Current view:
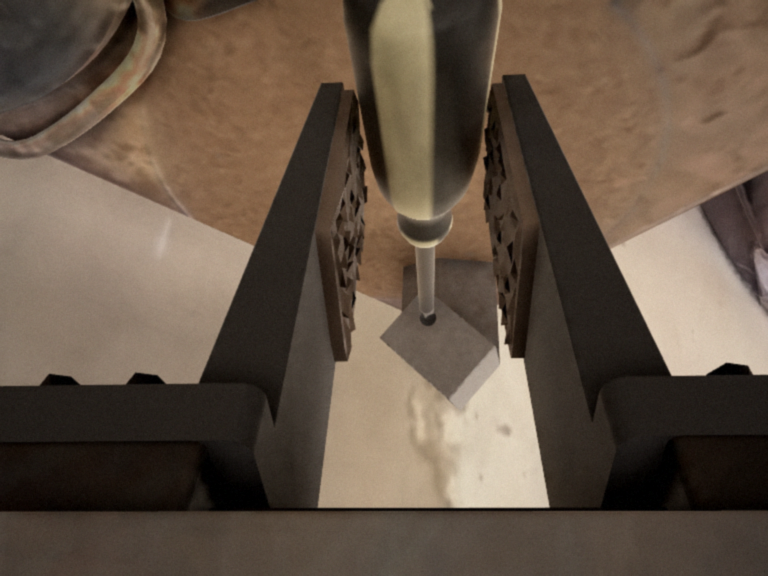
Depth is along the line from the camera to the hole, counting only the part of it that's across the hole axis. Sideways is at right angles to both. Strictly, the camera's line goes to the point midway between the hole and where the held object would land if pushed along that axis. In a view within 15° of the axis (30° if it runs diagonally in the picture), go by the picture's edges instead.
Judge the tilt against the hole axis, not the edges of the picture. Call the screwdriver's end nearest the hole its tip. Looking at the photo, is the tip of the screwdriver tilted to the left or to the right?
To the left.
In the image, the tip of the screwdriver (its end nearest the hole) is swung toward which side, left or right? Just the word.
left
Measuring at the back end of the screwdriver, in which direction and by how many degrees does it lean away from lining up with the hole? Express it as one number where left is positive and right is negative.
-7°
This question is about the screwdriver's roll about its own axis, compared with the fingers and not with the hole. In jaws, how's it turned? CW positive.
-31°
